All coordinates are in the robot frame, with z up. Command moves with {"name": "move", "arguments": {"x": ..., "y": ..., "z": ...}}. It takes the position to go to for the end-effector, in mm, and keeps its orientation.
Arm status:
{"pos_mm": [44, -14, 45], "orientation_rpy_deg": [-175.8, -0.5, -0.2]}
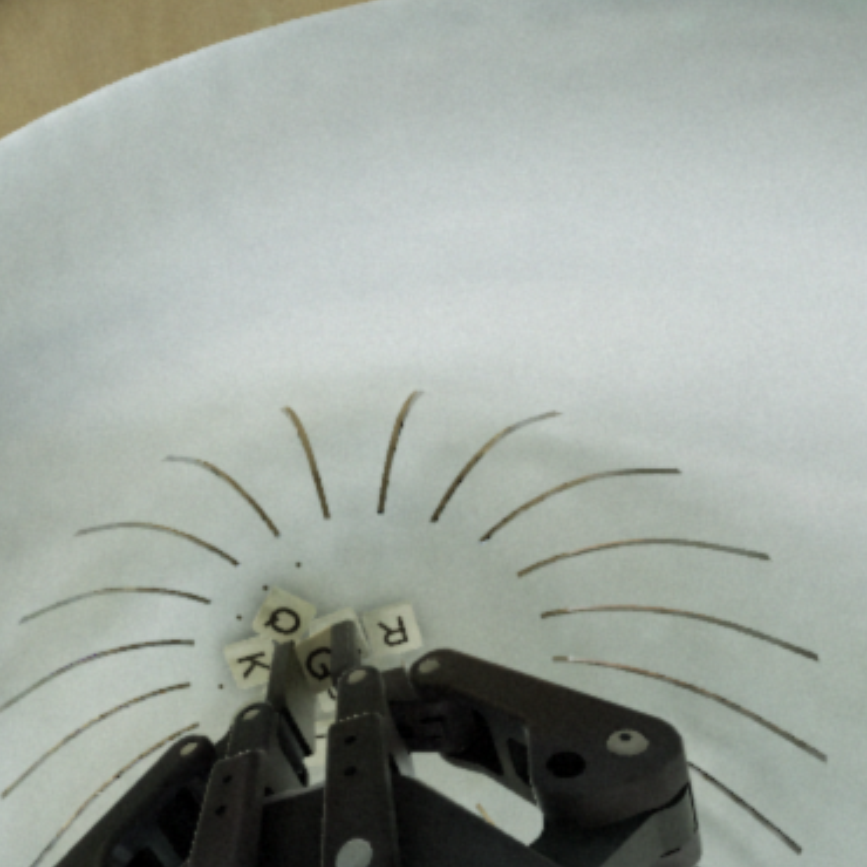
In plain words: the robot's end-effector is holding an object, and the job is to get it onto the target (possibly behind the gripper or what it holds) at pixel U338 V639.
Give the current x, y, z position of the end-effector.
[44, -14, 45]
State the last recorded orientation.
[-175.8, -0.5, -0.2]
